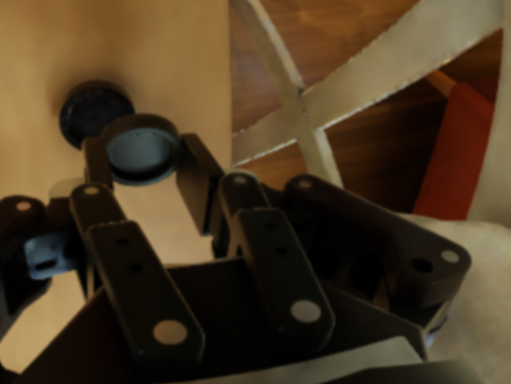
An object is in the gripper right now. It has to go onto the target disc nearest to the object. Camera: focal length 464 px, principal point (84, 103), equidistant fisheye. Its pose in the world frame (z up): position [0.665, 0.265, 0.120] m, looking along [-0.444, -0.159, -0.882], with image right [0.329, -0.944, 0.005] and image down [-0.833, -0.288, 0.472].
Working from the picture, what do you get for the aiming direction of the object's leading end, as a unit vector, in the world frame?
[0.17, 0.09, -0.98]
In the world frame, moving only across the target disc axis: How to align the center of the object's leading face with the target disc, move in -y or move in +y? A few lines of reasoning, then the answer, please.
Move right ≈ -14.8 mm, along [0.46, -0.89, 0.00]
Move away from the camera ≈ -1.6 mm, along [-0.89, -0.46, 0.00]
y: -14.8 × -0.89 + -1.6 × -0.46 = 13.9 mm
So: +y
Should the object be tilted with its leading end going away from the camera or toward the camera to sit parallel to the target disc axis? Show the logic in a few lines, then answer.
If it were straight, the object would be seen about 34° from end-on
It's seen about 45° from end-on
Its tail end leans 45 - 34 = 11° away from the camera, so its leading end points toward the camera
So: Away
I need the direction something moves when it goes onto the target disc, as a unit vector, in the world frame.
[0.00, 0.00, -1.00]
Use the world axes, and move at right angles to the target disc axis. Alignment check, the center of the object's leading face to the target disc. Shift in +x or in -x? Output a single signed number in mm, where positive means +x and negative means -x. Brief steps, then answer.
Move right ≈ -14.8 mm, along [0.46, -0.89, 0.00]
Move away from the camera ≈ -1.6 mm, along [-0.89, -0.46, 0.00]
x: -14.8 × 0.46 + -1.6 × -0.89 = -5.4 mm
So: -5.4
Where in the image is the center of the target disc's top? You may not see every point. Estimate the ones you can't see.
(97, 122)
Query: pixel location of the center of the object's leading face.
(139, 144)
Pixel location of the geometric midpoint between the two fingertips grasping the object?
(139, 158)
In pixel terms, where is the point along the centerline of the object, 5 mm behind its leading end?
(140, 154)
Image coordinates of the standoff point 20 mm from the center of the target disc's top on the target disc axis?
(99, 150)
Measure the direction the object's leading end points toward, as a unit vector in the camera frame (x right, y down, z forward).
[-0.03, -0.63, 0.77]
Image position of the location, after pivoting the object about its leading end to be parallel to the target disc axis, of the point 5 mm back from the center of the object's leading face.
(140, 152)
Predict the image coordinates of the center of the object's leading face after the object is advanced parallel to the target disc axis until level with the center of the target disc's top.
(134, 121)
